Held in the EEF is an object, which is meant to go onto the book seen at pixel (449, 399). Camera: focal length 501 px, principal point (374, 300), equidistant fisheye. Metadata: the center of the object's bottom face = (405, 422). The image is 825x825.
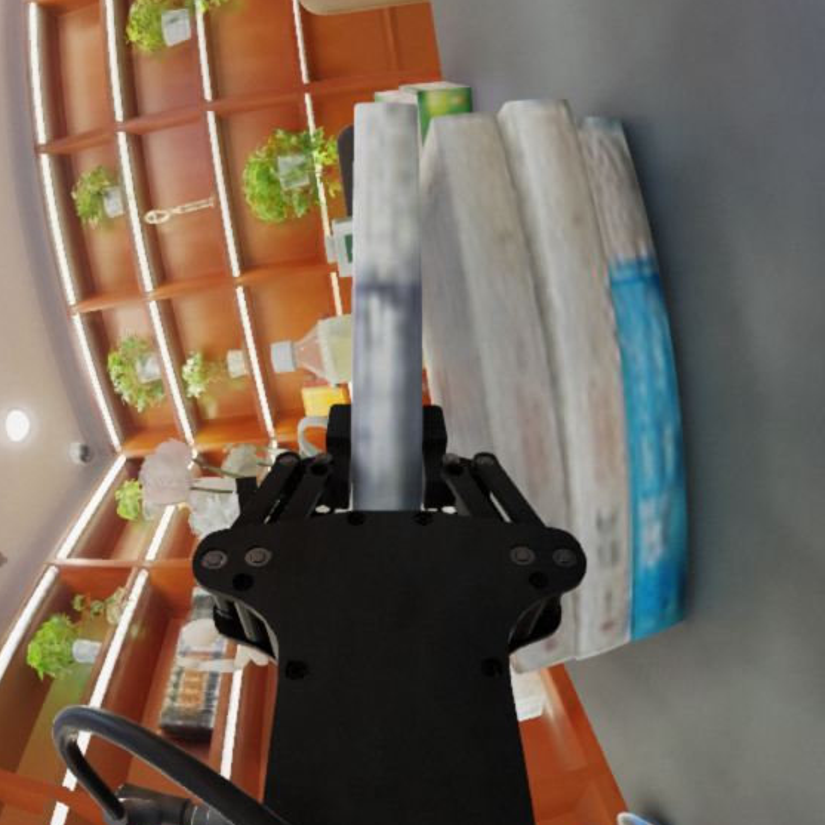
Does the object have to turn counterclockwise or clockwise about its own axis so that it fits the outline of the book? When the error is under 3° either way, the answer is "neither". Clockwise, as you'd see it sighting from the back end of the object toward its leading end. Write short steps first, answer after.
Across its leading end, its midline runs from (402, 634) to (403, 188)
Matched to the book, that would run from (402, 632) to (404, 187)
So it's rolled about 1° counterclockwise
Answer: neither
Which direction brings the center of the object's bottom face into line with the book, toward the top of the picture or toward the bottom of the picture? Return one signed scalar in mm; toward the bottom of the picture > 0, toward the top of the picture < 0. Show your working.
Leading end at (405, 422), book at (449, 399)
Gap along the axis ≈ 25.6 mm
Pushed straight on, it lands at (458, 413)
Its miss has a component of 15.3 px toward the bottom of the picture
Scale that way ≈ 2.02 px/mm
Offset = 15.3 / 2.02 = 7.6 mm
Answer: -7.6
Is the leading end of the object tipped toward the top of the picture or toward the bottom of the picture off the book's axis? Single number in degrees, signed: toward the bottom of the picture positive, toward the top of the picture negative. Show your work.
Leading end at (405, 422)
20 mm back along its center line: (362, 422)
If it were straight, that would be at (362, 429)
The difference has a component of 6.9 px toward the top of the picture
At about 2.13 px/mm, that's 6.9 / 2.13 = 3.2 mm
Its back end leans asin(3.2 / 20) = 9° that way, so its leading end points toward the bottom of the picture
Answer: +9
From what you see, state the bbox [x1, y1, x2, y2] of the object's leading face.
[395, 103, 418, 742]
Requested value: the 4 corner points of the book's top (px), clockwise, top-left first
(431, 115), (516, 675), (453, 549), (400, 220)
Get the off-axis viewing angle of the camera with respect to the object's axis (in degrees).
86°
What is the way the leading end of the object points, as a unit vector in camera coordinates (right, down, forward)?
[1.00, 0.00, 0.00]
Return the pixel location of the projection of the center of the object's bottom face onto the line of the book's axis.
(400, 407)
